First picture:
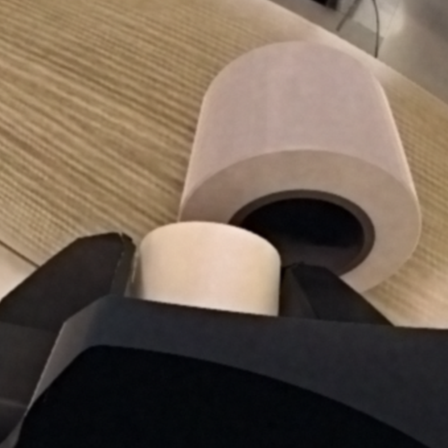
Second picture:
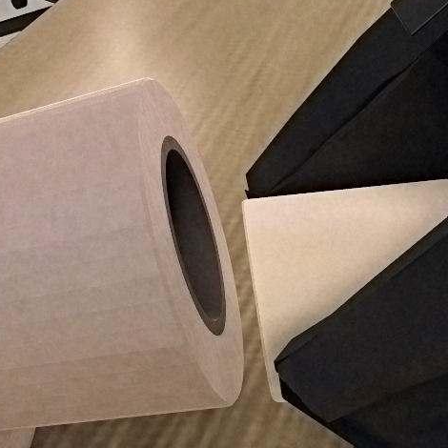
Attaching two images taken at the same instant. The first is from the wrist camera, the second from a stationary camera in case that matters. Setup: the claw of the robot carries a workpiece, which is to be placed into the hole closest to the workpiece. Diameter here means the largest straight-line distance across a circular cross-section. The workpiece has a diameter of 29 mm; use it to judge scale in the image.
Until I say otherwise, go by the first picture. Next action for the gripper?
Swing the workpiece's back end 9° towards the camera, pivoting on its leading end. Move the workpiece 19.3 mm right and 6.6 mm away from the camera. Then slide it straight in.
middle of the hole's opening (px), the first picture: (299, 243)
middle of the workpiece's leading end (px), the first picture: (210, 256)
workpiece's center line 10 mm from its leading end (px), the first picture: (204, 301)
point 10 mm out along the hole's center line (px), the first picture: (300, 279)
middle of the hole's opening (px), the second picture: (194, 232)
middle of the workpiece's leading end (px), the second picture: (256, 297)
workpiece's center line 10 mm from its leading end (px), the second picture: (329, 293)
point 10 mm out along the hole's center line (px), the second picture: (252, 221)
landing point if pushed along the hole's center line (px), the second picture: (190, 308)
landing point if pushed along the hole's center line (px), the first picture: (215, 219)
